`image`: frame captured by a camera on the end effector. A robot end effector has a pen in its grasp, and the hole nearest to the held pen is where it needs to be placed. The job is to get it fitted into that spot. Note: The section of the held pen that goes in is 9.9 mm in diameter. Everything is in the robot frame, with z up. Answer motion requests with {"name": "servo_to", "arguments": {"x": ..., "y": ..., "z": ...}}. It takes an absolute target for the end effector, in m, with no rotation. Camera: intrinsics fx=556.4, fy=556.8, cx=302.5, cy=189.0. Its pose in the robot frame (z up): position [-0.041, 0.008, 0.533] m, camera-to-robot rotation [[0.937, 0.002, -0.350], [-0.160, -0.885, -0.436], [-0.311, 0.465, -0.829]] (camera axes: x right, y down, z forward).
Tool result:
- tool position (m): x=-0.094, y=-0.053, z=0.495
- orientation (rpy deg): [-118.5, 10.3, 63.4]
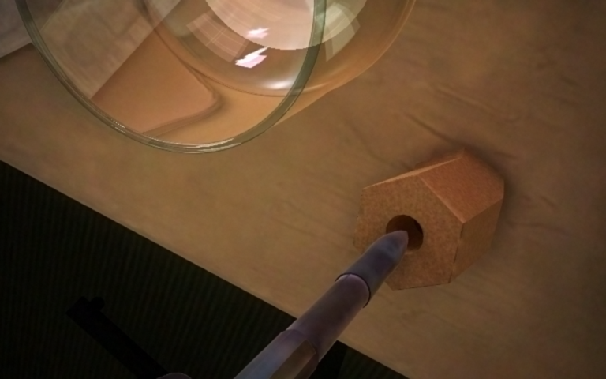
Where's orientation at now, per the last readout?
[-118.5, 10.3, 63.4]

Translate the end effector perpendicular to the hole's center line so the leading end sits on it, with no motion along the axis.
{"name": "servo_to", "arguments": {"x": -0.096, "y": -0.055, "z": 0.495}}
